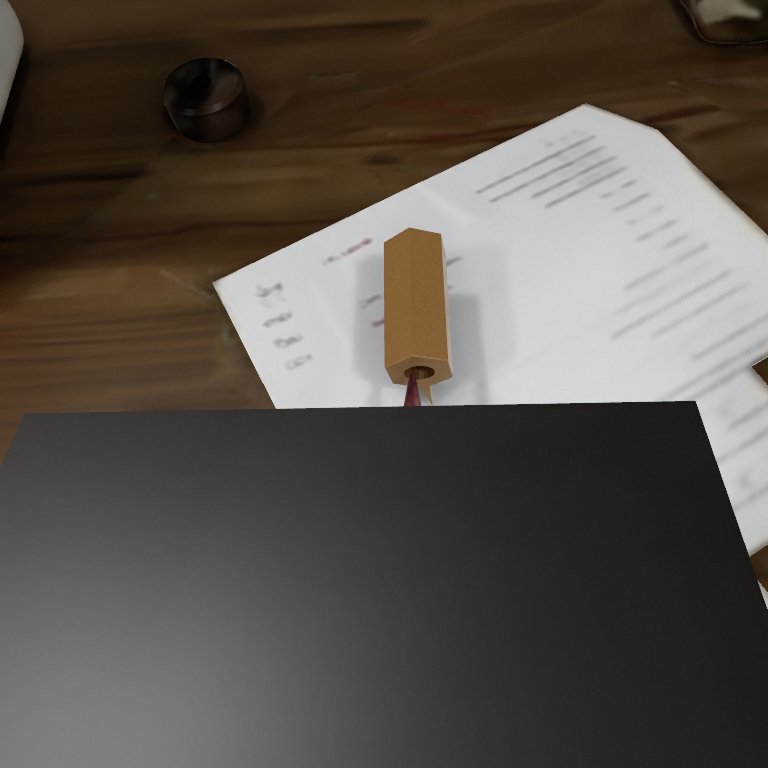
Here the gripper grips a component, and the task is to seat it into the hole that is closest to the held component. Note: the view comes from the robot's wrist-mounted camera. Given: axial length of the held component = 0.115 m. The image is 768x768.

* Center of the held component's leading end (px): [412, 373]
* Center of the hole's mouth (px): [419, 372]
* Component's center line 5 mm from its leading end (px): [412, 386]
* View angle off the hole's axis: 63°
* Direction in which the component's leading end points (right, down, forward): [0.02, -0.86, 0.51]
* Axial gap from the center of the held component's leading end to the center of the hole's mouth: 2 mm
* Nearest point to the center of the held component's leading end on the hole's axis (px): [419, 379]
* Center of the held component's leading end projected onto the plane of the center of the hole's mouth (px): [412, 367]
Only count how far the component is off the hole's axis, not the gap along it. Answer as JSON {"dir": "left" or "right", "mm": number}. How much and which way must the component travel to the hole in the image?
{"dir": "right", "mm": 2}
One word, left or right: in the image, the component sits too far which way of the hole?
left
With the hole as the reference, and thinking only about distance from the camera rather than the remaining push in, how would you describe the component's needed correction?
Further from the camera
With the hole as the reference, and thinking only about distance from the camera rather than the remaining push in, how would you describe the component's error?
Closer to the camera than the target
